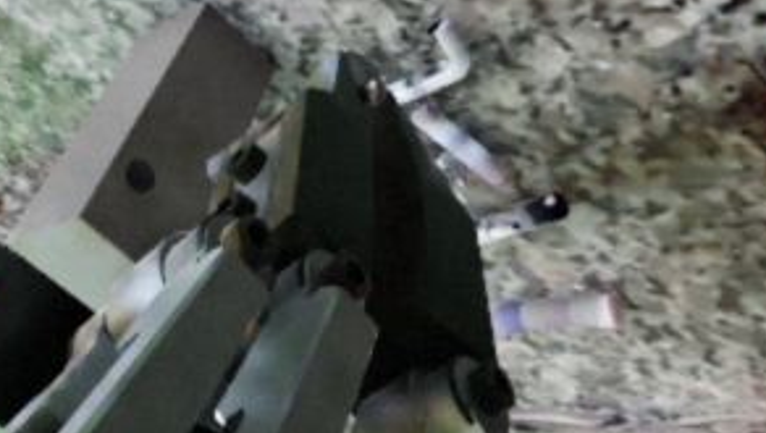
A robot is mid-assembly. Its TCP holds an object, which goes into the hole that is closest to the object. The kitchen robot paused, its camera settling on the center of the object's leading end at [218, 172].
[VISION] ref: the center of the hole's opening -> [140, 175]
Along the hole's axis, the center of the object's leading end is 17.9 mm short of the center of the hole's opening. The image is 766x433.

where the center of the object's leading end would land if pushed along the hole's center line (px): [169, 188]

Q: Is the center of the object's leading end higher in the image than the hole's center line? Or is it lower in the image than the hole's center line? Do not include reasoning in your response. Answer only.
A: lower

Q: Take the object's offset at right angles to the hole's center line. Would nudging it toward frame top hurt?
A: No
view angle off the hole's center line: 38 degrees

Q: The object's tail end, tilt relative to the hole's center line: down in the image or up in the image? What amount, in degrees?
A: up, 10 degrees

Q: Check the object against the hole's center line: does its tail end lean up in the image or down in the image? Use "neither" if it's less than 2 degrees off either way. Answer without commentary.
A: up

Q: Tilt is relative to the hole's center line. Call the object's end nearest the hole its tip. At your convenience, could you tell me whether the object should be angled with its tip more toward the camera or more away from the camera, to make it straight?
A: Toward

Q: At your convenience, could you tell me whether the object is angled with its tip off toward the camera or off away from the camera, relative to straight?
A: Away

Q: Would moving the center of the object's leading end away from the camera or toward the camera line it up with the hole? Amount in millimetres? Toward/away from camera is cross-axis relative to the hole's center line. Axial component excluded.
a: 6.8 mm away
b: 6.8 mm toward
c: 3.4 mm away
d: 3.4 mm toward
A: b

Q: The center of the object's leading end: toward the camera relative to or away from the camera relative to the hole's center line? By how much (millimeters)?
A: away, 6.8 mm
